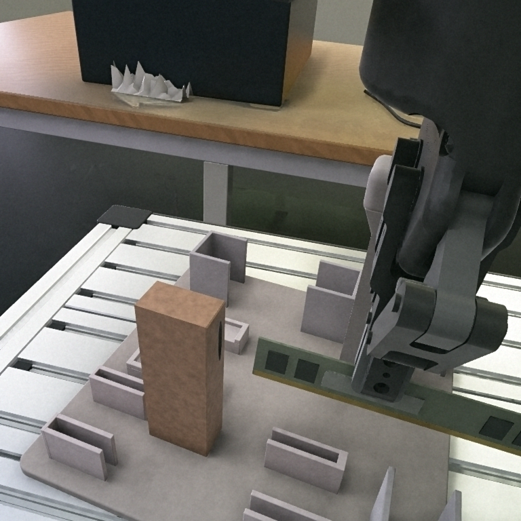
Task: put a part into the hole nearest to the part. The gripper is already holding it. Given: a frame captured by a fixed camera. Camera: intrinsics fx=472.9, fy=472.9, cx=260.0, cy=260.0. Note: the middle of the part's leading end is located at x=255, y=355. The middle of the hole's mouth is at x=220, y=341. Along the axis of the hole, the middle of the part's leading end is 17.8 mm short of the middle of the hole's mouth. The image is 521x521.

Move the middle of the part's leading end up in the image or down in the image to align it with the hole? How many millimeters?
Up, 1.3 mm
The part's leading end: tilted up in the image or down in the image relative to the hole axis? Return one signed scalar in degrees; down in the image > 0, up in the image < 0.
1
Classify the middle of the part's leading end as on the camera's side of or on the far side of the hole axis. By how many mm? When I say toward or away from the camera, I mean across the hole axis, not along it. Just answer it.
Far side, 3.5 mm
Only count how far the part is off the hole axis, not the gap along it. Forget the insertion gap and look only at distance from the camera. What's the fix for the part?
Move it toward the camera.
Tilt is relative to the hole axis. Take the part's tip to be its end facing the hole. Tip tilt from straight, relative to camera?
6° toward the camera.
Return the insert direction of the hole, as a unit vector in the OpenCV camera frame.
[-0.93, -0.25, 0.25]
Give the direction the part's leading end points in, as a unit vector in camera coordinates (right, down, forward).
[-0.96, -0.26, 0.14]
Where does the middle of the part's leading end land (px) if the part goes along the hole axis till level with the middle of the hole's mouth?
x=221, y=344
